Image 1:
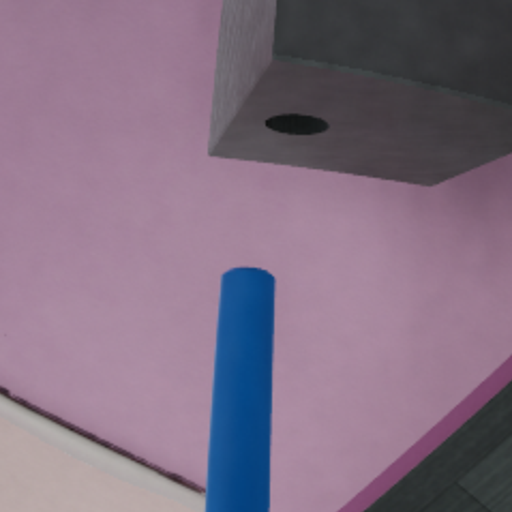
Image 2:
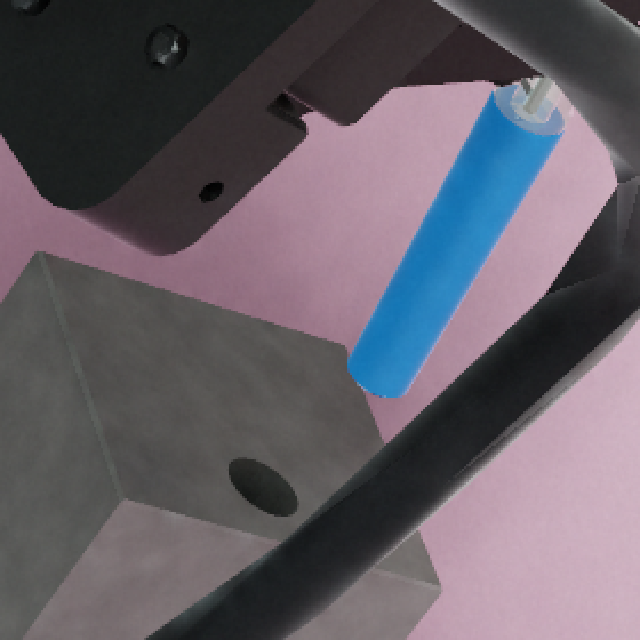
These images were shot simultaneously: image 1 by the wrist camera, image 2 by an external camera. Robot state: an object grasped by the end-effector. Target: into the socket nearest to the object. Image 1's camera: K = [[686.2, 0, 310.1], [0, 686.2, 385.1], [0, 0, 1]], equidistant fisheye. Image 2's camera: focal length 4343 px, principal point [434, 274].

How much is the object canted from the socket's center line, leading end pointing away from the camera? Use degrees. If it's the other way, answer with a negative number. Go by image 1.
9
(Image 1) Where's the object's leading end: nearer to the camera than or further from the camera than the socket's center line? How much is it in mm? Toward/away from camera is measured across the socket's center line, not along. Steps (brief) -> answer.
Image 1: leading end at [248, 272], socket at [296, 125]
Image 2: leading end at [375, 379], socket at [263, 487]
Let g be the gap along the axis, d the offset away from image 1's camera, and s the offset to the right in image 1
s ≈ -5.7 mm
In image 1 it looks 21.2 mm out along the axis: 0.95 g + 0.32 d + 0.01 s = 21.2
In image 2 it looks 3.0 mm across the axis (right is positive): 0.63 d - 0.78 s = 3.0
Solving: g = 23.1 mm, d = -2.3 mm
Answer: 2.3 mm nearer
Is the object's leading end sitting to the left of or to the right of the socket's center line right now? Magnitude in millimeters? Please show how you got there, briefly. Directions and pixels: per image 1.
Leading end at [248, 272], socket at [296, 125]
Gap along the axis ≈ 23.2 mm
Pushed straight in, it lands at [259, 117]
Its miss has a component of 38.4 px to the left
Scale that way ≈ 6.75 px/mm
Offset = 38.4 / 6.75 = 5.7 mm
Answer: 5.7 mm left
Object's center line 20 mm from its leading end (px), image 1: [241, 413]
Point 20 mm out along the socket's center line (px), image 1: [289, 254]
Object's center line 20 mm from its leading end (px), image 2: [448, 251]
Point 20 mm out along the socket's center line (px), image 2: [352, 366]
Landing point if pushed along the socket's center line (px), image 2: [270, 520]
